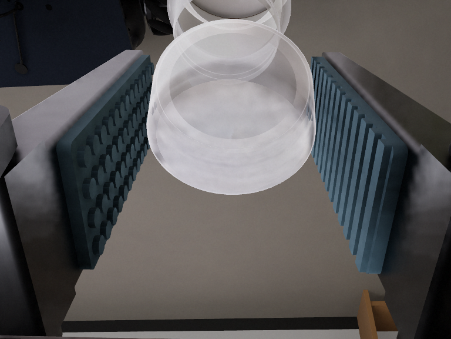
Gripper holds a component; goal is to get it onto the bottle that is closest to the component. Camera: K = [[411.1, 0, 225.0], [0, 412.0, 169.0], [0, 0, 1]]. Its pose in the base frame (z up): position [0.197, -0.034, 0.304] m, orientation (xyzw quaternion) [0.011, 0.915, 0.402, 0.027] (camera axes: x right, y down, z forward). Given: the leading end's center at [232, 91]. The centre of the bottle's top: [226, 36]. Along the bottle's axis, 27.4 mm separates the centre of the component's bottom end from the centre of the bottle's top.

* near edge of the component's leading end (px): [238, 16]
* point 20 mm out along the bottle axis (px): [223, 73]
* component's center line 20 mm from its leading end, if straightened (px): [230, 143]
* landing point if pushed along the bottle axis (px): [235, 38]

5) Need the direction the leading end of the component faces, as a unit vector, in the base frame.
[0.01, 0.02, -1.00]

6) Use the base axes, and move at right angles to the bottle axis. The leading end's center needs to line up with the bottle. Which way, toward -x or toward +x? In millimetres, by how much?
+x, 3 mm

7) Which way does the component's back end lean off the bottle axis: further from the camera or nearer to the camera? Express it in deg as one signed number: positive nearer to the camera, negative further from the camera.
1

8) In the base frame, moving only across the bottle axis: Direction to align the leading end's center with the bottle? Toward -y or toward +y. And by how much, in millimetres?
-y, 1 mm

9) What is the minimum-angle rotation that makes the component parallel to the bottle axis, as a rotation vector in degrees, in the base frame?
[-1, 0, 0]

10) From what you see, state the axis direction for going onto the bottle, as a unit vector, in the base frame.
[0.00, 0.00, -1.00]

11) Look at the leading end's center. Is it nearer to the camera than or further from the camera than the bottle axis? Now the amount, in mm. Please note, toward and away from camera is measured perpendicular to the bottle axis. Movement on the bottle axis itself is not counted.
further, 1 mm

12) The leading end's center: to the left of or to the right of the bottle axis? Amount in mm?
right, 3 mm
